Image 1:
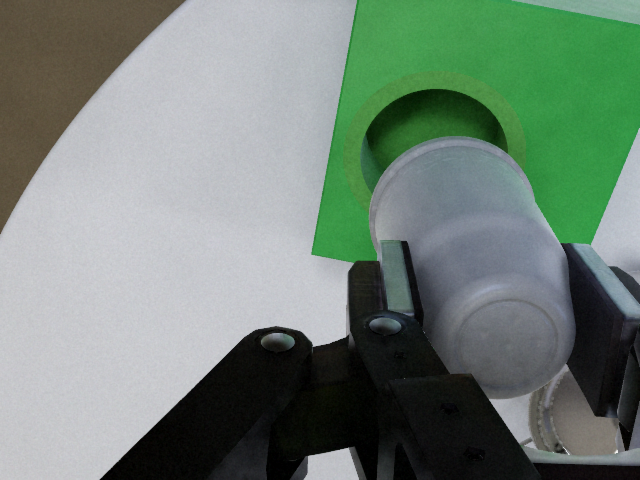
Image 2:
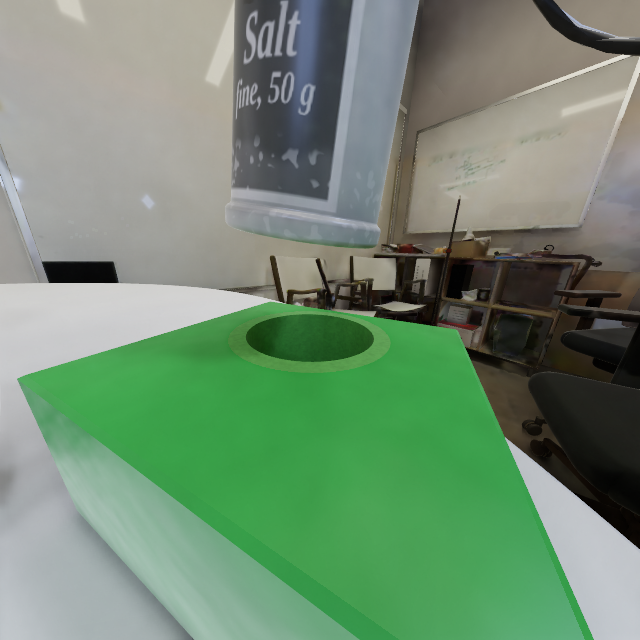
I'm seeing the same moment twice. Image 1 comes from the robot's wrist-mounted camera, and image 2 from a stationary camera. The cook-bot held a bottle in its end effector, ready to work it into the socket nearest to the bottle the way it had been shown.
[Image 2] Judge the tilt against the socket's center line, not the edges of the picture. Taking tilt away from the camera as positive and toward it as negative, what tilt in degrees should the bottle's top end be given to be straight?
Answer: +8°

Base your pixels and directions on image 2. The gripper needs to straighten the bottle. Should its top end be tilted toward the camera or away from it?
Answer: away

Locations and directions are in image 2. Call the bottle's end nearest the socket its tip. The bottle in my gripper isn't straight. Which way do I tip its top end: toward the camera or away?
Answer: Away from the camera.

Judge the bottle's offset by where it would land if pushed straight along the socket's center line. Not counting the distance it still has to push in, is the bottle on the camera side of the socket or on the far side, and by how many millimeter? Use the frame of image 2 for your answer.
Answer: On the camera side, 3.2 mm.

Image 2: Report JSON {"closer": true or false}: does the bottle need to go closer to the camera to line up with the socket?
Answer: {"closer": false}

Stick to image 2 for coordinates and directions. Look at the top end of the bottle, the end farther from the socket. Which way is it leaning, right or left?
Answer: Right

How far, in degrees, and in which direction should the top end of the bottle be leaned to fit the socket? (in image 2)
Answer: 6° to the left

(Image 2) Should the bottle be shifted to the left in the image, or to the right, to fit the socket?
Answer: It should be shifted to the right.

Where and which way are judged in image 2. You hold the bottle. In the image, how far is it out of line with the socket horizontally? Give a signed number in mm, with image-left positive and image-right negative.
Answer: +2.7 mm
